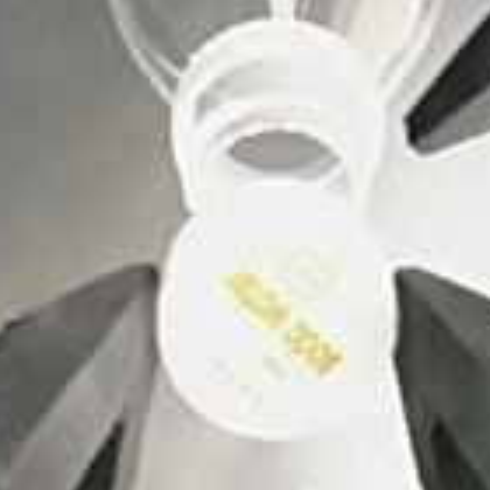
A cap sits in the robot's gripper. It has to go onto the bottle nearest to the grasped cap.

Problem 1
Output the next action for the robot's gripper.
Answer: Swing the cap's back end 22° away from the camera, pivoting on its leading end. Move the cap 8 mm toward the camera. Then push it straight on.
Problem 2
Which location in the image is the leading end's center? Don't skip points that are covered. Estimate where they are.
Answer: (275, 290)
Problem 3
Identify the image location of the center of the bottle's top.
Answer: (277, 197)
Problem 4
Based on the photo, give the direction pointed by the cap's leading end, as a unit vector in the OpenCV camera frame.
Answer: [-0.02, -0.27, 0.96]
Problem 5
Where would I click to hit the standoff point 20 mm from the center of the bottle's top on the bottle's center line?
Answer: (278, 281)
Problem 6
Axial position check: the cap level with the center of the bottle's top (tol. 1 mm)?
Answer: no
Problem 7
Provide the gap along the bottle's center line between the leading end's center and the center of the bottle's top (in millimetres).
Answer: 11 mm
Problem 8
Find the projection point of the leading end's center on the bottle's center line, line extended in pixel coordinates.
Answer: (278, 241)
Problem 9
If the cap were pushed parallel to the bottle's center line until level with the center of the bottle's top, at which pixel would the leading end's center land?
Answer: (275, 245)
